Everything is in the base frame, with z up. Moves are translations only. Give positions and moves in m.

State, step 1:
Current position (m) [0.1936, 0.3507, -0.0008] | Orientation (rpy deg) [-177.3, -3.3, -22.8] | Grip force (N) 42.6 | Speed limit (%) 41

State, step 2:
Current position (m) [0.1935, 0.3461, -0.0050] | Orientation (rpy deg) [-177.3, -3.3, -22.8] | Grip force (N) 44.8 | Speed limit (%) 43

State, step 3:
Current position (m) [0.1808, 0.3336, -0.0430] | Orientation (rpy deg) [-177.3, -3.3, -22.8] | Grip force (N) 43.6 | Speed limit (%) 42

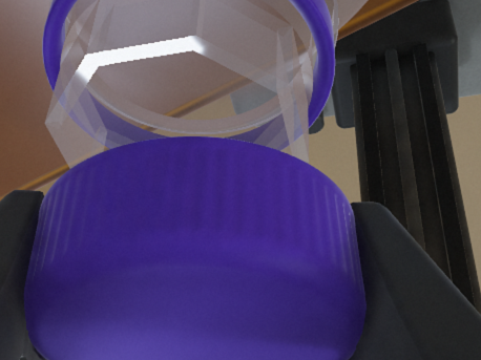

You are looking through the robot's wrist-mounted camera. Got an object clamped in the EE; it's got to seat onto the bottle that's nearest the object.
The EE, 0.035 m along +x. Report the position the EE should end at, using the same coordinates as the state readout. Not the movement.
[0.2158, 0.3336, -0.0430]
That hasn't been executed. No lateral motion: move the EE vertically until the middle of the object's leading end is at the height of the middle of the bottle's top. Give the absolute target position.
[0.1808, 0.3336, -0.0482]
